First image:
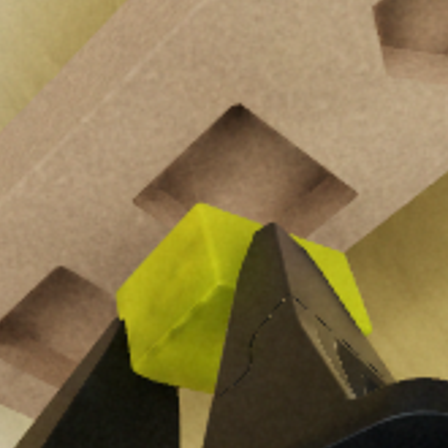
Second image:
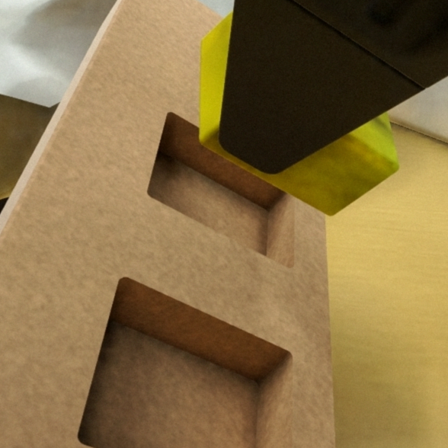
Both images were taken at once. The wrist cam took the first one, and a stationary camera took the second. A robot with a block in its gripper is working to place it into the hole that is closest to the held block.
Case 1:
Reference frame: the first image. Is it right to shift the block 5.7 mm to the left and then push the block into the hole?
No. That move goes the wrong way. Tilt the block's rear end 9° nearer to the camera, pivoting on its leading end. Twist it 10° clockwise, as seen from its rear end. Move the block 5.7 mm to the right. Then push it straight in.
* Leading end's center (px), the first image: [228, 270]
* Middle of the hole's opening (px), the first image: [245, 197]
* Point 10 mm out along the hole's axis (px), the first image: [253, 232]
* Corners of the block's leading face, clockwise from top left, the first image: [197, 197], [347, 250], [254, 332], [110, 291]
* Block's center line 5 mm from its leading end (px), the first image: [233, 293]
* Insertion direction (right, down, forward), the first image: [-0.07, -0.65, 0.76]
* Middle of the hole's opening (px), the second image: [229, 187]
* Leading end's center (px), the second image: [265, 130]
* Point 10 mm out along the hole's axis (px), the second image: [256, 156]
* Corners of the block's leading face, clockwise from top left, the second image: [198, 40], [318, 120], [331, 220], [194, 144]
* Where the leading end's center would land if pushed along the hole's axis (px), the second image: [211, 193]
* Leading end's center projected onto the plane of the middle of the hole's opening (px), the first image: [215, 202]

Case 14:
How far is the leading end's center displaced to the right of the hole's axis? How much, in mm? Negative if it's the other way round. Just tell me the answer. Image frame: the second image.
-1.9

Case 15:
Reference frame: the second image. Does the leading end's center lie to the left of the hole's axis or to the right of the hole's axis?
Left

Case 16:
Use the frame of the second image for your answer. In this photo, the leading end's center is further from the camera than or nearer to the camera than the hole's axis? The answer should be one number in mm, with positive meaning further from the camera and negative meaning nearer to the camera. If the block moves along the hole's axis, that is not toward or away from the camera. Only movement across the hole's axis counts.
-5.4
